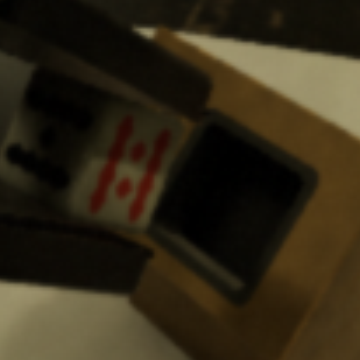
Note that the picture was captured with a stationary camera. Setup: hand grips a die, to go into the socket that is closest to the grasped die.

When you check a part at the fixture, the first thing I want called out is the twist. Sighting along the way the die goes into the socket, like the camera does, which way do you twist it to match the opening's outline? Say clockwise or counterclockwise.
clockwise

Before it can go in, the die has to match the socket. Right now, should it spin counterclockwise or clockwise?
clockwise

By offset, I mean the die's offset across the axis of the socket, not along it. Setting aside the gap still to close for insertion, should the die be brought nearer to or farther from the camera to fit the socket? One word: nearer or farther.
nearer

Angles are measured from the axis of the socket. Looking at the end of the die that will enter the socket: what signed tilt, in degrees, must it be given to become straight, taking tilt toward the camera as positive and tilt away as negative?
-5°

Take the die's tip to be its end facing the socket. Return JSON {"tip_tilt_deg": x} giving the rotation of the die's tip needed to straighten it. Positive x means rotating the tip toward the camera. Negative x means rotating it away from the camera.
{"tip_tilt_deg": -5}

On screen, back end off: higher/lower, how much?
Lower, 4°

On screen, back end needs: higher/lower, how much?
Higher, 4°
